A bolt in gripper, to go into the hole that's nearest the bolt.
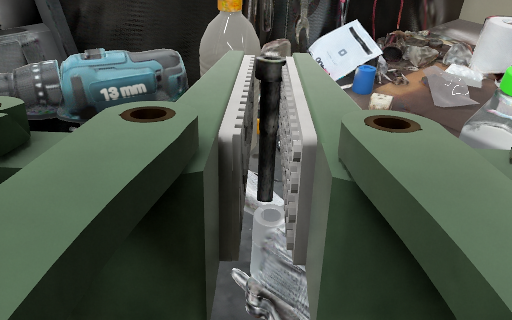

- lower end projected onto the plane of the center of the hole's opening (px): [264, 208]
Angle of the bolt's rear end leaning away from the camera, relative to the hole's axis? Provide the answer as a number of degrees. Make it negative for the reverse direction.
4
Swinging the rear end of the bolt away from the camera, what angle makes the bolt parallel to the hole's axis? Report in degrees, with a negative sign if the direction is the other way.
-4
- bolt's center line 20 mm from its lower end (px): [267, 149]
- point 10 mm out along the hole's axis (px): [272, 191]
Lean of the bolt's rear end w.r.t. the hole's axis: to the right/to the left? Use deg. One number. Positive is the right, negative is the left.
-1
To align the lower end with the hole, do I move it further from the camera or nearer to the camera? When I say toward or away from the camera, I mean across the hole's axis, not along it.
nearer
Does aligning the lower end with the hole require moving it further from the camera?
no
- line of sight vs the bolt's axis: 54 degrees
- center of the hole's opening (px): [271, 214]
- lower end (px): [264, 200]
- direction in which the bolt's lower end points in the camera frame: [-0.03, 0.86, 0.51]
